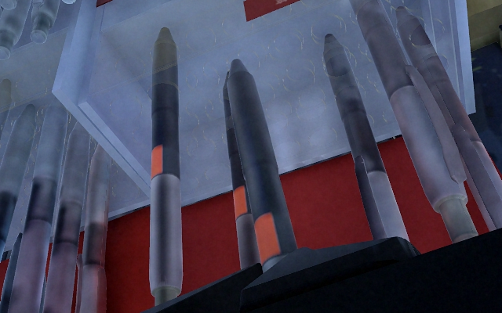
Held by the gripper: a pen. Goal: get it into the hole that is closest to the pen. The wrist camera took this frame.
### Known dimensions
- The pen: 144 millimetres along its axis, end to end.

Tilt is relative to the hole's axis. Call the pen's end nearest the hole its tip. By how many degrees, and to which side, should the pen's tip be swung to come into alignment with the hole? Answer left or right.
3 degrees, right
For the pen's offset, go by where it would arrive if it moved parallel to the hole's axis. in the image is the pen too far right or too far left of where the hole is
too far left
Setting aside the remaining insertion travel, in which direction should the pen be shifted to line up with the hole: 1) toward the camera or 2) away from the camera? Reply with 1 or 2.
2
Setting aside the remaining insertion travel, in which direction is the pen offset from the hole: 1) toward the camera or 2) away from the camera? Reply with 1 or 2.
1
